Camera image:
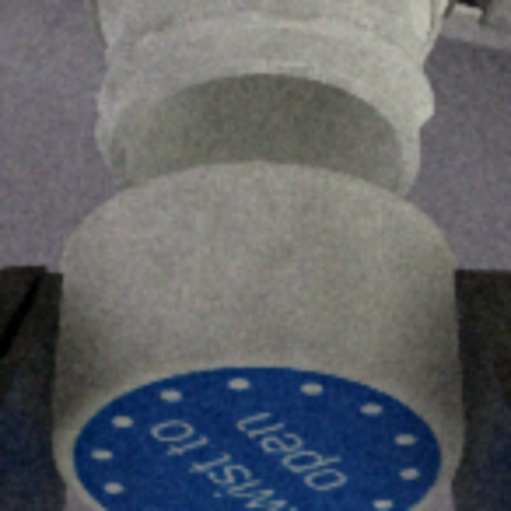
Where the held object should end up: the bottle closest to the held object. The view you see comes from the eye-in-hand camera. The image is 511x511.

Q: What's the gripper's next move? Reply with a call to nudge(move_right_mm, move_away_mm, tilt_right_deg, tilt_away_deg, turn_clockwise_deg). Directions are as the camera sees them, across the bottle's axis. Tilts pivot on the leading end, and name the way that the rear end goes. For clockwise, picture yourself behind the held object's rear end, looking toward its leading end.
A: nudge(0.2, -2.0, 0, 1, 0)
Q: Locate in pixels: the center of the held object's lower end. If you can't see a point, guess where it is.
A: (258, 280)
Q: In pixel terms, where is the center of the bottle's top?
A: (263, 163)
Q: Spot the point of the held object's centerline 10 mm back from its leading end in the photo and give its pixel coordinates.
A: (257, 396)
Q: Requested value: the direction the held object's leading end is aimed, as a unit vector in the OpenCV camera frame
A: [0.00, -0.73, 0.69]
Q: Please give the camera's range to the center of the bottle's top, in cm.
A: 15.7 cm
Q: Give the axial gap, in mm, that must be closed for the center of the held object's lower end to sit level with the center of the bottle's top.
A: 9.6 mm
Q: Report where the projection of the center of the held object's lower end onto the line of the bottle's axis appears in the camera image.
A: (262, 266)
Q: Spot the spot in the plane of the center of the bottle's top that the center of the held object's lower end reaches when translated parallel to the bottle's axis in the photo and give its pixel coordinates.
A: (260, 178)
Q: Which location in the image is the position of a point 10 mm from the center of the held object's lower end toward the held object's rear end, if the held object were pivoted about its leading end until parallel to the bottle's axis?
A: (256, 397)
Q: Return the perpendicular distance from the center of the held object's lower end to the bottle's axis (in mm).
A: 2.0 mm
